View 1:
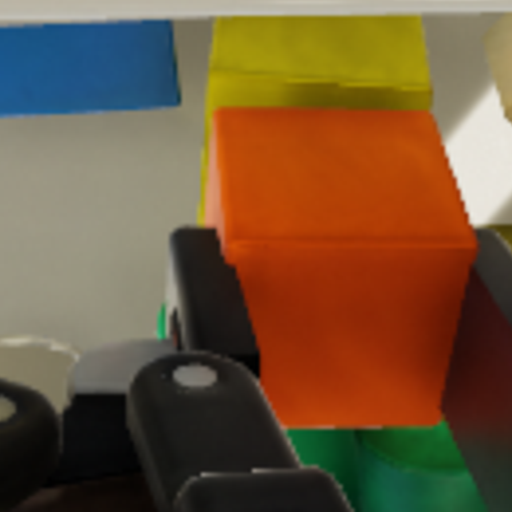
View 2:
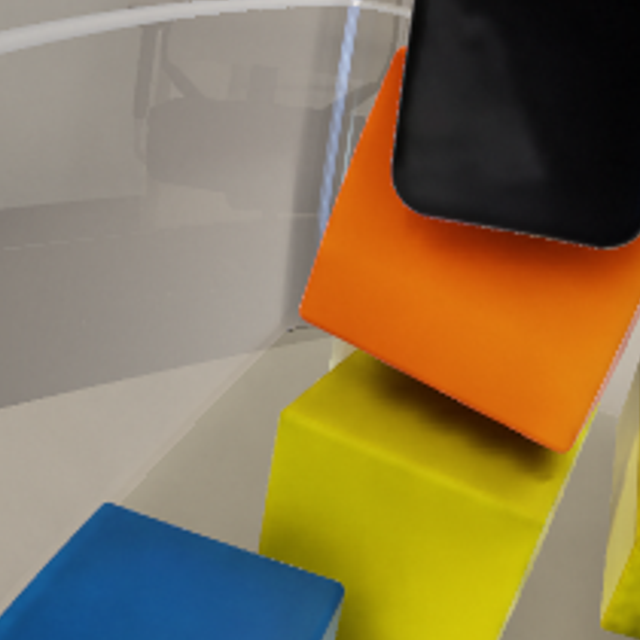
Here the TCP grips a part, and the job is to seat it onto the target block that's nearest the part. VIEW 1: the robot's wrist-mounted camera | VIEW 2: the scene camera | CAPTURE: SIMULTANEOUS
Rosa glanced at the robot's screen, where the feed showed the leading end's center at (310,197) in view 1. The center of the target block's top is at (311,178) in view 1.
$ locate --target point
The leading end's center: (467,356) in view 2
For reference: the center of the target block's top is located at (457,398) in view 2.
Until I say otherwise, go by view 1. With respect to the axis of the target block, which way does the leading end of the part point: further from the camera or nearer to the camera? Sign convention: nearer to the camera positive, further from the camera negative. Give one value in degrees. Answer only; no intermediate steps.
8

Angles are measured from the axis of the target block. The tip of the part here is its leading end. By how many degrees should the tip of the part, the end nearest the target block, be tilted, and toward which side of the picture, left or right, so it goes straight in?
9° to the right

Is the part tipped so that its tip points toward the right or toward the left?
Its tip points toward the left.
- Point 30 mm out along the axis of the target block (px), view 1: (311,298)
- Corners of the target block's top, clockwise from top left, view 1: (205,72), (437,88), (411,278), (195,260)
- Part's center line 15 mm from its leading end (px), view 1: (329,269)
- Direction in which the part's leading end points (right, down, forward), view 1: [-0.02, -0.56, 0.83]
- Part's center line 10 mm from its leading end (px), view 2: (503,275)
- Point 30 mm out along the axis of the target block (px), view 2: (523,144)
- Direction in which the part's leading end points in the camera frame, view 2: [-0.40, 0.83, 0.40]
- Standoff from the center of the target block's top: 5.5 mm
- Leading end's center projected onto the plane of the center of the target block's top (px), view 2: (456,398)
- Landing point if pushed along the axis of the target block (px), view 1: (310,178)
